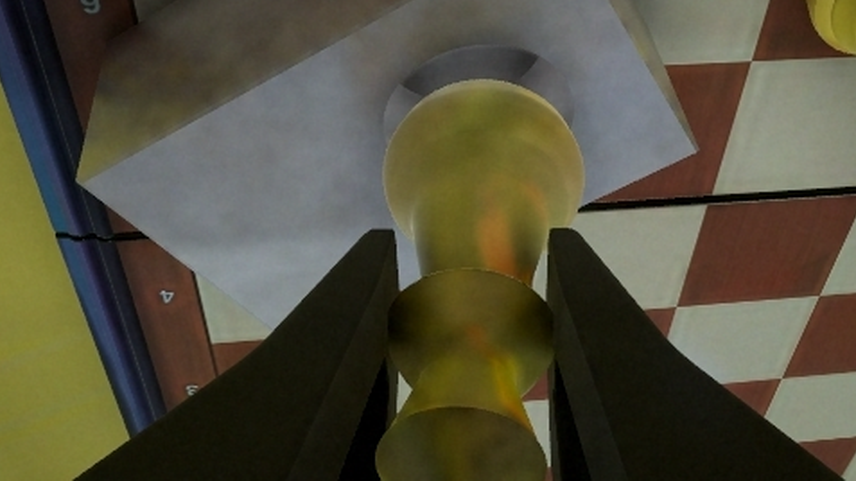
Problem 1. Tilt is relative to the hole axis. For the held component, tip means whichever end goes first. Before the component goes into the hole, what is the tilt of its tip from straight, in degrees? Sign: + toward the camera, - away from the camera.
-11.2°
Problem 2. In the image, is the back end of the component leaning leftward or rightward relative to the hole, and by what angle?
Leftward, 8.7°
